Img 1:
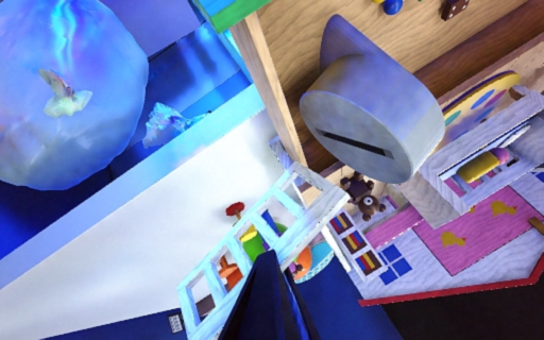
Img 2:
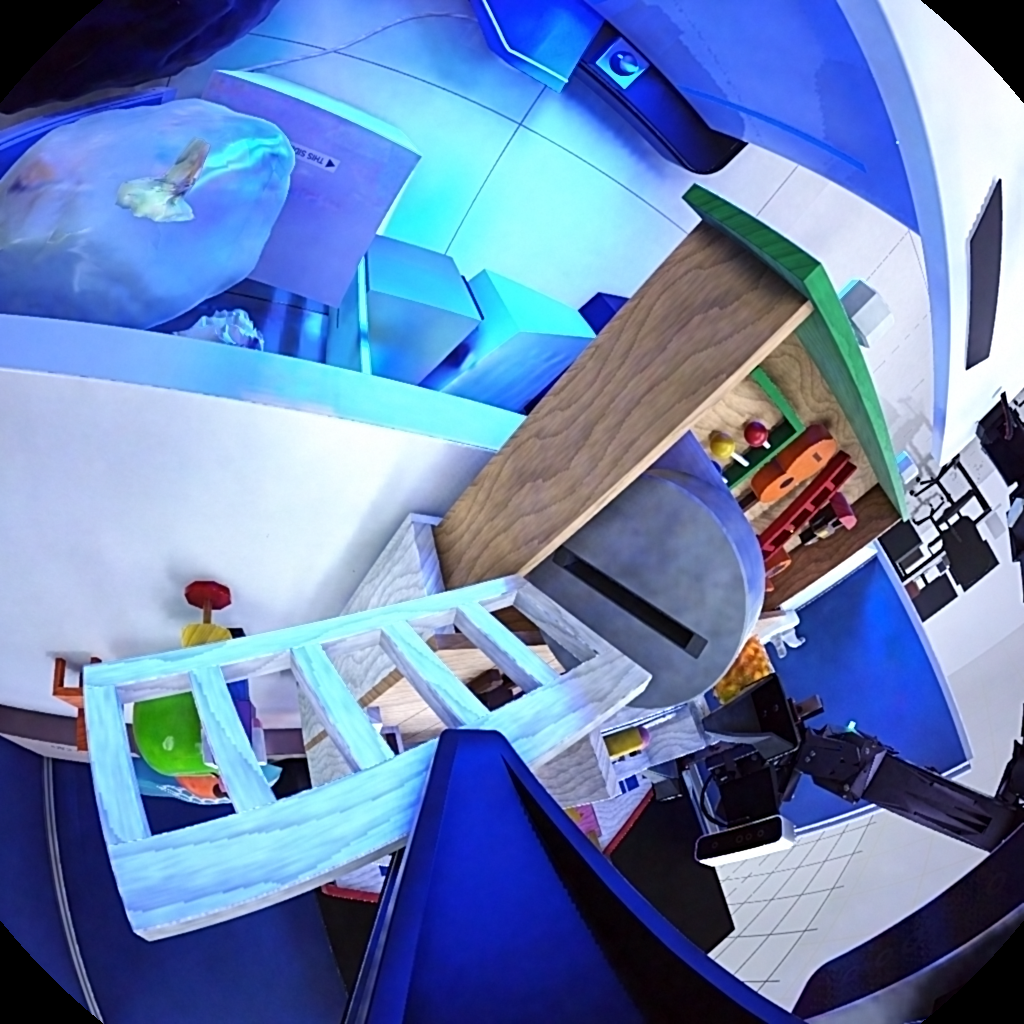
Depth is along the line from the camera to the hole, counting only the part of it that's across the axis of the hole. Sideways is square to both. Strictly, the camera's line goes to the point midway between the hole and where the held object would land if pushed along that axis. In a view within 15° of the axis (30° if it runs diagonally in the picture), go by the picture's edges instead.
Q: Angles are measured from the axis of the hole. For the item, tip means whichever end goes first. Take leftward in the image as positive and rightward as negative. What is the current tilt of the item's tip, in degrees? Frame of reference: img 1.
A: -3°
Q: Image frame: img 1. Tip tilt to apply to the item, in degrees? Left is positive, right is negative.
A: +3°
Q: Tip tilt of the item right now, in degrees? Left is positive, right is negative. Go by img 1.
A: -3°
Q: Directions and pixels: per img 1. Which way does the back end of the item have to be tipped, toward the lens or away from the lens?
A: Toward the lens
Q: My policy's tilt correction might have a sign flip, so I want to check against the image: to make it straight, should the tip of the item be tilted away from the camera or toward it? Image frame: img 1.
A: The tip should be tilted away from the camera.
